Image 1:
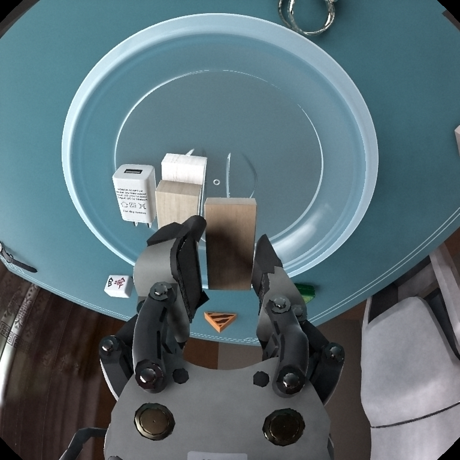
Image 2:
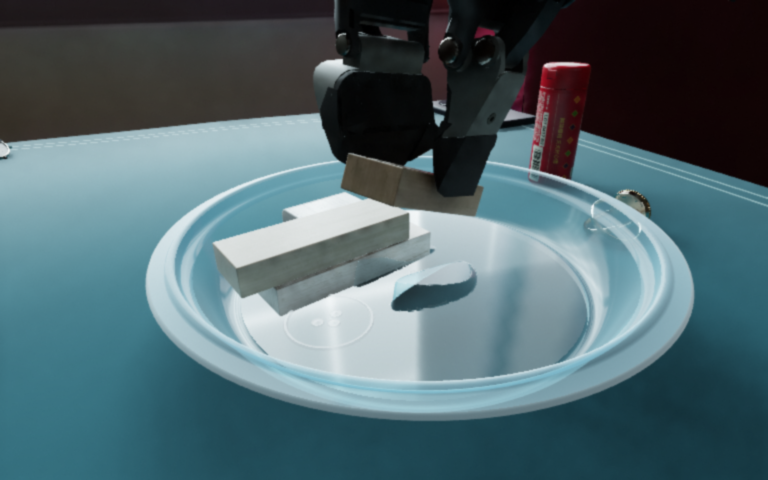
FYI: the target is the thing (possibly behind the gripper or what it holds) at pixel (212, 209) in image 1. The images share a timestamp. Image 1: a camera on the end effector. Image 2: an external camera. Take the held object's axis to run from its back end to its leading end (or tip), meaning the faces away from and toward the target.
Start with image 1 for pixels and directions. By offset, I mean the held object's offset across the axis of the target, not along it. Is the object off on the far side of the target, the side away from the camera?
Yes

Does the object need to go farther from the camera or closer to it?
Closer to the camera, by 12.9 mm.

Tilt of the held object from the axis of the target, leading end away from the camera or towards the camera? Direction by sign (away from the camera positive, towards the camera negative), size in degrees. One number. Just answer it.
22

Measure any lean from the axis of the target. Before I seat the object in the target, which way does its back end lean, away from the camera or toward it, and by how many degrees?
Toward the camera, by 22 degrees.

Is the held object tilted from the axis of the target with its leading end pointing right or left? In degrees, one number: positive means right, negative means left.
1
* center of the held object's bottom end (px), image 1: (230, 241)
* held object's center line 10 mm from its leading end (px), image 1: (230, 249)
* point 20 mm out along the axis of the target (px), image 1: (209, 230)
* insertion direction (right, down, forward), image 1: [0.03, -0.72, 0.69]
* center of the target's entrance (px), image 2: (411, 220)
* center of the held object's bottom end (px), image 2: (412, 203)
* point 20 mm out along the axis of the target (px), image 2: (411, 180)
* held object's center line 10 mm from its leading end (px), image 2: (418, 180)
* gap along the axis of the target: 16.0 mm
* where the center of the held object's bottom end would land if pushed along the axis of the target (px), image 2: (411, 237)
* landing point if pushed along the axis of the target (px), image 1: (230, 224)
